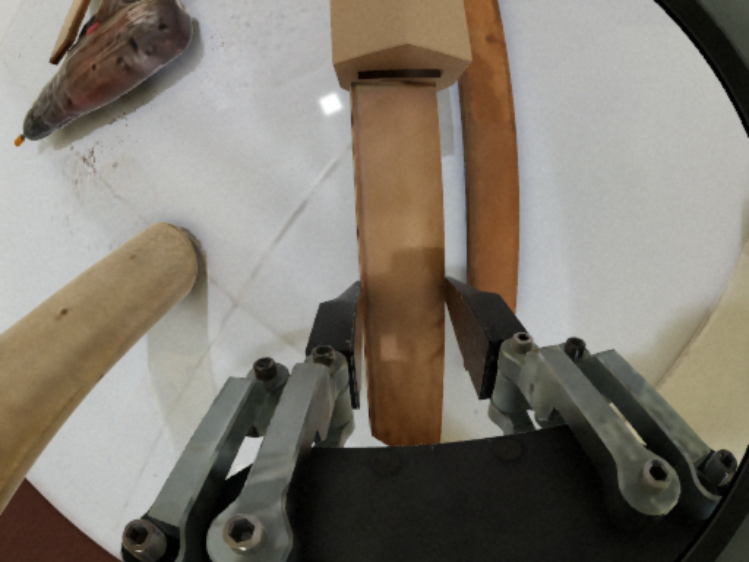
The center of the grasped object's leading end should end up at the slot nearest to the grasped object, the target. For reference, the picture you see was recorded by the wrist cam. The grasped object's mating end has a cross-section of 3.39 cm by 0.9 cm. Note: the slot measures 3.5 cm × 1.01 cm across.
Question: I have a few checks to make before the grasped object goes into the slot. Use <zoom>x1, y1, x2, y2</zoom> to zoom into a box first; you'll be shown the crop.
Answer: <zoom>130, 0, 540, 410</zoom>
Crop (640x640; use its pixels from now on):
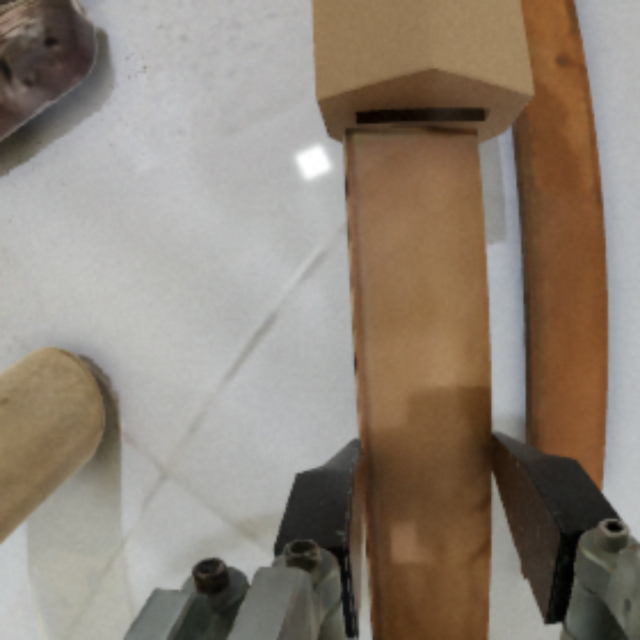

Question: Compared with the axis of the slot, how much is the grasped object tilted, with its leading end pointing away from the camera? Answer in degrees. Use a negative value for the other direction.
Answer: 3

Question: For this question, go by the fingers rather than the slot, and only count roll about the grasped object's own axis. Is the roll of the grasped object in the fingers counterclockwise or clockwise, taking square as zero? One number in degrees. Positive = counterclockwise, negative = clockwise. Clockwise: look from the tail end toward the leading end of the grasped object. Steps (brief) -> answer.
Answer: Across its leading end, its midline runs from (344, 130) to (472, 133)
Square in the fingers, that would run from (344, 133) to (474, 130)
So it's rolled about 9° clockwise
=> -9

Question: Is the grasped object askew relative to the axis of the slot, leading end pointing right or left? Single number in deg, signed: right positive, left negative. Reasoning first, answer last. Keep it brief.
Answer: Leading end at (409, 130)
50 mm back along its center line: (421, 317)
If it were straight, that would be at (422, 317)
The difference has a component of 0.8 px left
At about 3.95 px/mm, that's 0.8 / 3.95 = 0.2 mm
Its tail end leans asin(0.2 / 50) = 0° that way
=> 0

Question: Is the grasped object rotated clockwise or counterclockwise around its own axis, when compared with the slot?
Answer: clockwise

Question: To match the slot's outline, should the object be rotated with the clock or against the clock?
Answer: against
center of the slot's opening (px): (422, 115)
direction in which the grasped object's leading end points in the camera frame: [-0.05, -0.98, -0.21]

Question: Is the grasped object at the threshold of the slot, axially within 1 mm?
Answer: no
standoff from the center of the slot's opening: 4.6 mm
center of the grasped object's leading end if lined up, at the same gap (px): (423, 130)
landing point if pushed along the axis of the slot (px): (408, 114)
